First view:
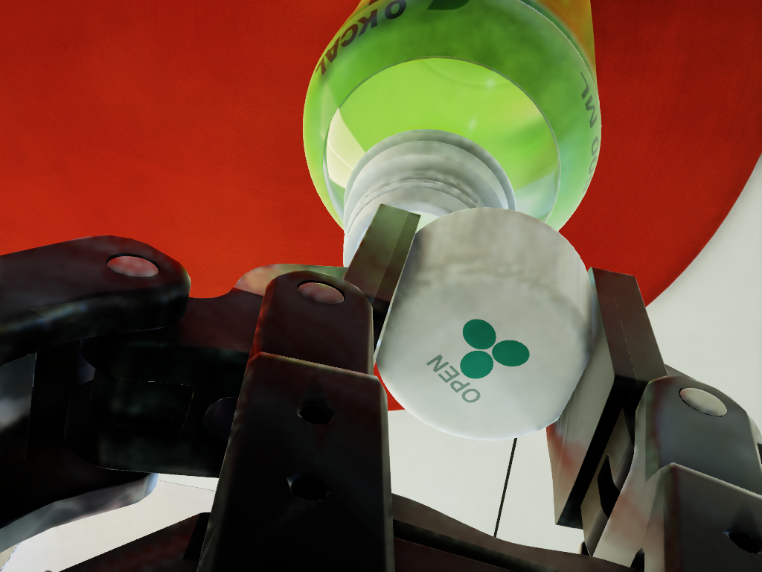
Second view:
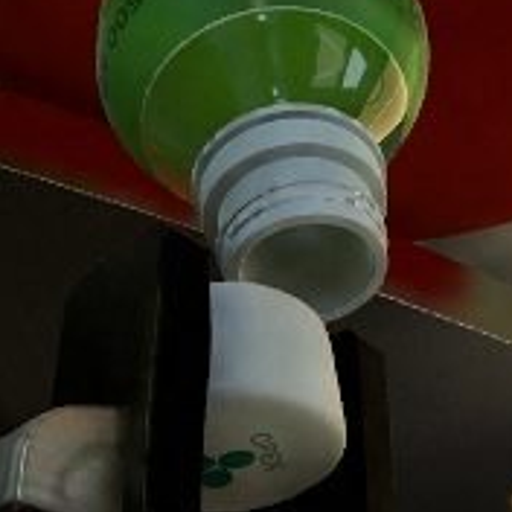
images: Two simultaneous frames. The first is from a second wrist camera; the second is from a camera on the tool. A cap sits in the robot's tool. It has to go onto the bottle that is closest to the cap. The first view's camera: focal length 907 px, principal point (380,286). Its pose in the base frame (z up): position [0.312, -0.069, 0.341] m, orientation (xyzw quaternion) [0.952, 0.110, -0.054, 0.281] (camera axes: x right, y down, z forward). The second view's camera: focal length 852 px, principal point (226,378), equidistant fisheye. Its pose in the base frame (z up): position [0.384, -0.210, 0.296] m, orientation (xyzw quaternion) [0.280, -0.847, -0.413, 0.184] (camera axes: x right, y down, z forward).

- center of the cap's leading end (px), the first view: (489,292)
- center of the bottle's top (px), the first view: (414,266)
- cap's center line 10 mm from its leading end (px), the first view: (484,330)
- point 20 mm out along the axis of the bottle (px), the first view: (396,333)
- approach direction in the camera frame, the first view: [0.16, -0.52, 0.84]
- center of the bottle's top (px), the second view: (307,274)
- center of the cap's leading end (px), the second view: (219,352)
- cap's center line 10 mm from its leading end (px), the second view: (225,412)
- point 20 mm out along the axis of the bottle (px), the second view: (327,381)
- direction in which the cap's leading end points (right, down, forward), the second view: [-0.09, -0.80, 0.59]
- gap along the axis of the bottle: 15 mm
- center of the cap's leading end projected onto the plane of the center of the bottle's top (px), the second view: (211,273)
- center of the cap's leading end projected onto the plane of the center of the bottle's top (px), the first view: (495,244)

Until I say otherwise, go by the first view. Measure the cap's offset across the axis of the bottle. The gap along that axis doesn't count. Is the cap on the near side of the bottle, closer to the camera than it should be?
Yes

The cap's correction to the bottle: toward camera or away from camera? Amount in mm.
Away from camera, 7 mm.

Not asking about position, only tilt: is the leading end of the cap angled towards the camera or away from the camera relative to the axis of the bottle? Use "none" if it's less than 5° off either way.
none

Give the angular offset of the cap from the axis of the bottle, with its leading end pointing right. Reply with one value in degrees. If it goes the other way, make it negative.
0.1

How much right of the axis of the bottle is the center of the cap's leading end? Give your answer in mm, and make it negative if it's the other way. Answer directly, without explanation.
13

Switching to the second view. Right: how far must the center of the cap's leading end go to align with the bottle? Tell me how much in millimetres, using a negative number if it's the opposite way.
14

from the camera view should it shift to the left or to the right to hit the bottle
to the right
